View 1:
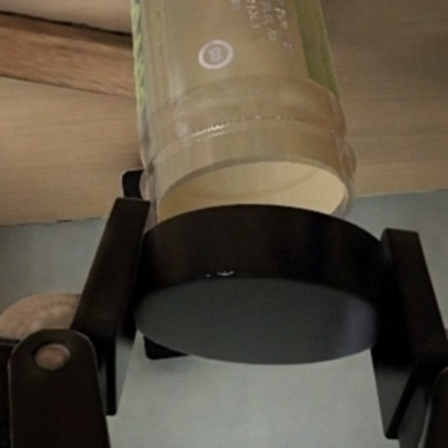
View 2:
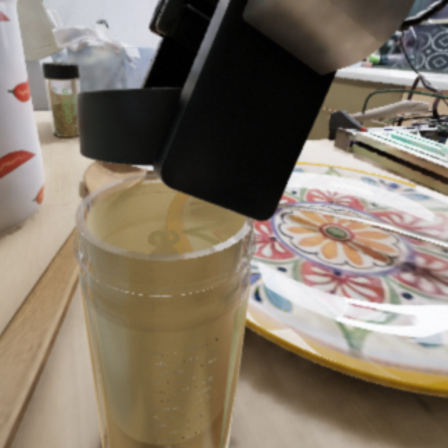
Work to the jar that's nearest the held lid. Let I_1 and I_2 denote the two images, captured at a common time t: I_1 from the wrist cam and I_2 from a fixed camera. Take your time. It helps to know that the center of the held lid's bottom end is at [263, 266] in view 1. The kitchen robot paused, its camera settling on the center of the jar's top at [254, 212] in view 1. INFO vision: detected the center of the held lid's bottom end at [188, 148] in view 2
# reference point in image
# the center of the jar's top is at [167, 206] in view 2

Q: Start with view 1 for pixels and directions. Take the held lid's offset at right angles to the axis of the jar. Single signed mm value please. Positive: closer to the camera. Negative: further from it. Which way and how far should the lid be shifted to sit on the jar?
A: -5.4
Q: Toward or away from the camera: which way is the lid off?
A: Toward the camera
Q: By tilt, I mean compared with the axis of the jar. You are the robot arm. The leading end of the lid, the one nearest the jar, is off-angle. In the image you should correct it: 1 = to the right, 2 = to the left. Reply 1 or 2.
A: 2
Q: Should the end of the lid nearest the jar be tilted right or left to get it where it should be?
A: left
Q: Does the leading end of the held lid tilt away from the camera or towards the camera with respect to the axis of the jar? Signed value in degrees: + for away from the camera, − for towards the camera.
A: +3
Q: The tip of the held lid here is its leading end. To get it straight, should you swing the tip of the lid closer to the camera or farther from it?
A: closer
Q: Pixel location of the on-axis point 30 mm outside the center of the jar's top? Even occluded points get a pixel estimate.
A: [272, 346]
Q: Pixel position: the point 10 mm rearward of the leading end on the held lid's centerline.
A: [261, 313]
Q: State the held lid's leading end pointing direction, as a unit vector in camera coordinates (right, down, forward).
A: [0.03, -0.88, 0.47]
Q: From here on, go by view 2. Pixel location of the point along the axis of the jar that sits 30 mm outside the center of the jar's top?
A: [167, 86]
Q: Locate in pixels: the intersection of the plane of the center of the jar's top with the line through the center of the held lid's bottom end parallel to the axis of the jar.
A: [186, 202]
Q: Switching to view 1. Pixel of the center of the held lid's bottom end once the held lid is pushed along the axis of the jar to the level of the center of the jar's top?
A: [254, 200]
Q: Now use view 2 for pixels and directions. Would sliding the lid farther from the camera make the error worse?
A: Yes
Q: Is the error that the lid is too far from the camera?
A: Yes
